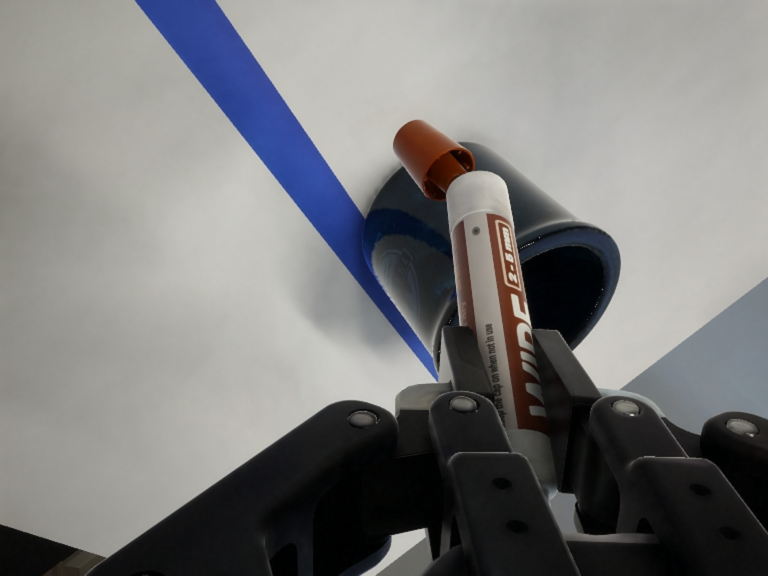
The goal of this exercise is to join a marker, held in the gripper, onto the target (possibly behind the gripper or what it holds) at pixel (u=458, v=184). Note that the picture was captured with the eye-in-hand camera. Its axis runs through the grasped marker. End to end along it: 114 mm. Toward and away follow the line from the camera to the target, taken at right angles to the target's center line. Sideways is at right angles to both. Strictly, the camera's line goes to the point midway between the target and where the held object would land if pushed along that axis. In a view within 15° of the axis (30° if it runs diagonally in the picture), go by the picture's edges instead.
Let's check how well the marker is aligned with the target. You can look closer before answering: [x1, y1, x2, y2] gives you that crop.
[390, 110, 570, 290]
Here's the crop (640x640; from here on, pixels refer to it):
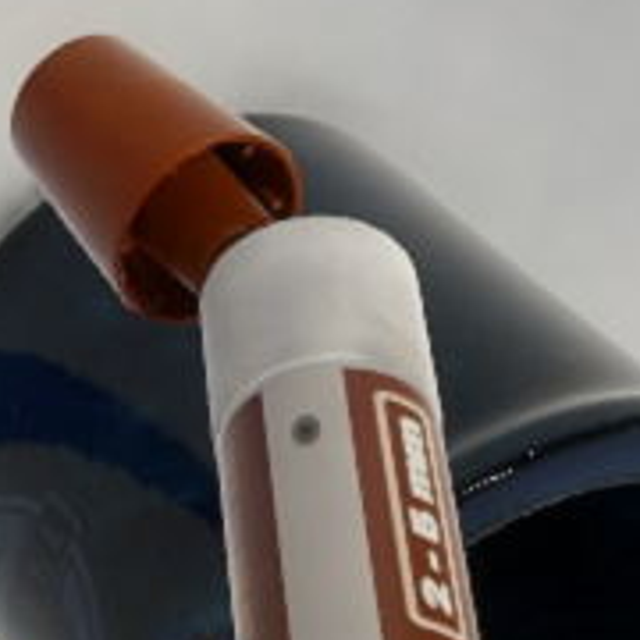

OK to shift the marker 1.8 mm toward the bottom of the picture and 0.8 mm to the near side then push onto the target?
No. Swing the marker's rear end 25° toward the top of the picture and 12° to the far side, pivoting on its leading end. Then make that move, and push it straight on.
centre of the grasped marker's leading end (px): [308, 296]
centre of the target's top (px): [244, 265]
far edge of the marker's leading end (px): [360, 359]
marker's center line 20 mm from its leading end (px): [332, 473]
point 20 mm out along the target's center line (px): [378, 395]
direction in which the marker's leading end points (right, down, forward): [-0.01, -0.77, 0.63]
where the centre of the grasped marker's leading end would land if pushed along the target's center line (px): [263, 254]
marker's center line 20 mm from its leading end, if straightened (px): [449, 430]
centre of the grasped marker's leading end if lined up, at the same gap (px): [288, 308]
